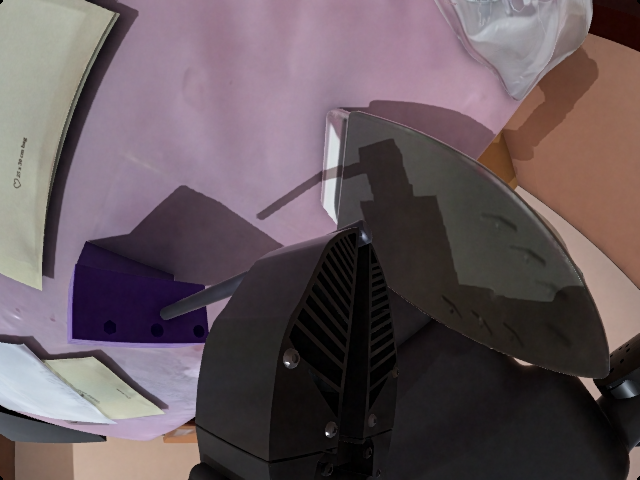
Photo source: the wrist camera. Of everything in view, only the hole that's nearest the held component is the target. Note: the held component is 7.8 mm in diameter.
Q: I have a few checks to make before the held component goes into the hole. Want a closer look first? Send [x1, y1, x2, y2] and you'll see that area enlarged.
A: [110, 260, 210, 360]
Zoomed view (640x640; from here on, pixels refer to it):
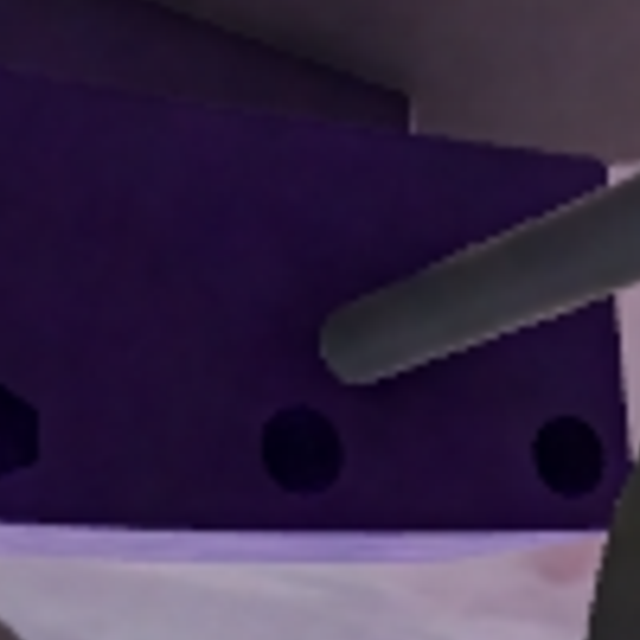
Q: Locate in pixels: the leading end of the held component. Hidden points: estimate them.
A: (351, 345)
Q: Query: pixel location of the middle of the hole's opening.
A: (302, 450)
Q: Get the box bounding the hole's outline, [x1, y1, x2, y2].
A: [261, 404, 342, 496]
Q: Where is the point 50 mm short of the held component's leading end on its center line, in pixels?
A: (601, 244)
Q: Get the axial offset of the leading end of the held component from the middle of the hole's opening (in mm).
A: 8.9 mm
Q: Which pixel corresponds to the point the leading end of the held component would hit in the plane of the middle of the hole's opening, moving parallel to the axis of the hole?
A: (319, 358)
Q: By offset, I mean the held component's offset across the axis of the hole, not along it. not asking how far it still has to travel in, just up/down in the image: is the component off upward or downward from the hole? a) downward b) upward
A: b
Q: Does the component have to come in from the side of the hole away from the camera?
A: Yes
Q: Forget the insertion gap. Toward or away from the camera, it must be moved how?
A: Toward the camera
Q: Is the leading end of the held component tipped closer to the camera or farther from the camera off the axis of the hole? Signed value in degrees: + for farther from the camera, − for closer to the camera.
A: -1
